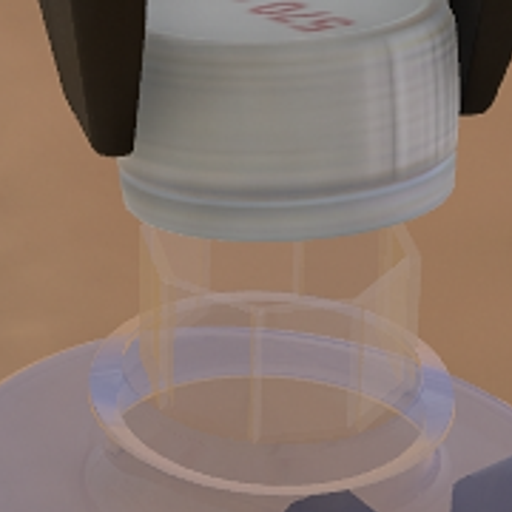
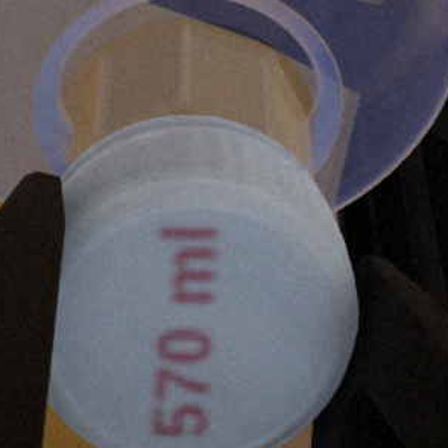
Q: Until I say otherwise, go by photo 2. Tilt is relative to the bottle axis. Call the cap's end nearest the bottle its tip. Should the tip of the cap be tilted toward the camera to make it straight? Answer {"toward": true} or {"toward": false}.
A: {"toward": true}

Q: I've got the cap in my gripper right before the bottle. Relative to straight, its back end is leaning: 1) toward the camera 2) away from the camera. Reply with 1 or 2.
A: 1

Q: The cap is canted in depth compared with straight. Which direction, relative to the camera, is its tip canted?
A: Away from the camera

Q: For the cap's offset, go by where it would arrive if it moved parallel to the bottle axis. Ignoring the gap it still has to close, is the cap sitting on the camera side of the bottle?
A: No

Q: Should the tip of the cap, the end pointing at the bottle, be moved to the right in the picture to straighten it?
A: Yes

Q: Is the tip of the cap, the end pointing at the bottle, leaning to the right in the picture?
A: No

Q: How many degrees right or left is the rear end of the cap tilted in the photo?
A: 3° right.
